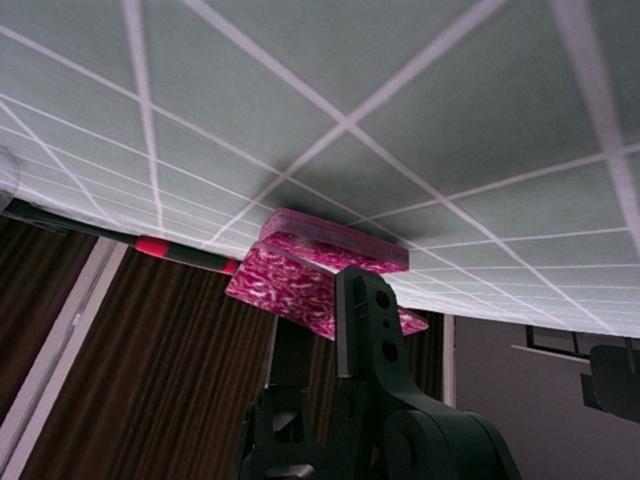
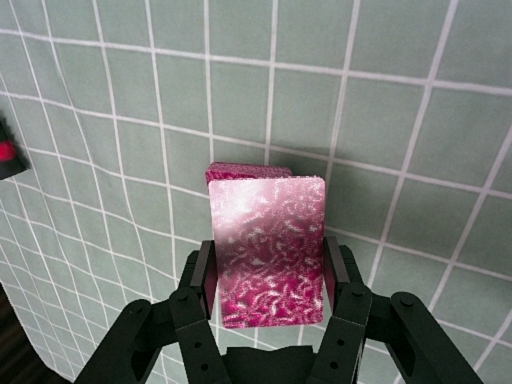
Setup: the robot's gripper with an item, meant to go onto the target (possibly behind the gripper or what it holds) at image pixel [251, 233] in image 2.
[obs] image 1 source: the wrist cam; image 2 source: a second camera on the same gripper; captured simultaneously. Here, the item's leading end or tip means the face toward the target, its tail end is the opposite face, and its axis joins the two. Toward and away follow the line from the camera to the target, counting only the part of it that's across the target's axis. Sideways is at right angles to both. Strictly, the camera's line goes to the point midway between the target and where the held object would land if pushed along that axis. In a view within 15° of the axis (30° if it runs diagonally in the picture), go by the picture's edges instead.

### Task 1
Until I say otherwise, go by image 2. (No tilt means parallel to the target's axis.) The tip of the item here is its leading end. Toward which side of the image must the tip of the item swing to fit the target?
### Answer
Right

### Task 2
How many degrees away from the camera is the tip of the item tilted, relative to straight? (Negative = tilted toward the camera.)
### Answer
20.9°

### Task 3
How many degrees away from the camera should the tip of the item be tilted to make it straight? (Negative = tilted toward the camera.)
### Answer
-20.9°

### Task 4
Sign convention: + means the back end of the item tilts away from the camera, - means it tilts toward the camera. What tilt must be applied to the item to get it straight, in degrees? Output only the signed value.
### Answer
+20.9

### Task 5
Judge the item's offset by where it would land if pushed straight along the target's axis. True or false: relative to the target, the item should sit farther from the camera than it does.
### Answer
True

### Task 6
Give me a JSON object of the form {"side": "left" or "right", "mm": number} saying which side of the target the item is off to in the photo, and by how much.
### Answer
{"side": "right", "mm": 15.5}

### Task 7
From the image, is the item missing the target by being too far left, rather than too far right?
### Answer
No
